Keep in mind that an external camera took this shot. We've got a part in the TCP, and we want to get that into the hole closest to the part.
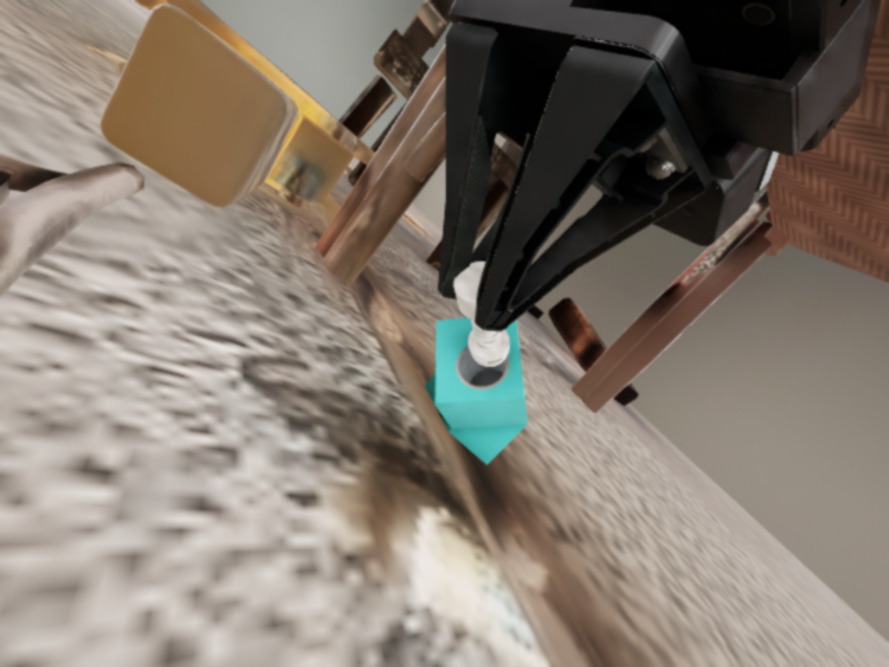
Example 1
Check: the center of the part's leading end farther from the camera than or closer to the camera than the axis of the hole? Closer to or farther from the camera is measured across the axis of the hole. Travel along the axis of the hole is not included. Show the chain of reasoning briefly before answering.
Leading end at (489, 351), hole at (482, 364)
Gap along the axis ≈ 4.4 mm
Pushed straight in, it lands at (490, 355)
Its miss has a component of 6.4 px farther from the camera
Scale that way ≈ 1.86 px/mm
Offset = 6.4 / 1.86 = 3.4 mm
So: farther
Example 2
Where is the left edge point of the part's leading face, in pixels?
(472, 355)
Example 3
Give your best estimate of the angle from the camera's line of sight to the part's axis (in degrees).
29
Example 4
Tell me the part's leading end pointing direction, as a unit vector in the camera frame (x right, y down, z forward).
[0.17, 0.52, 0.84]
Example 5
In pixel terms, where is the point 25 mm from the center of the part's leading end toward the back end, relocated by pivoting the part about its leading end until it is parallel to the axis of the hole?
(483, 323)
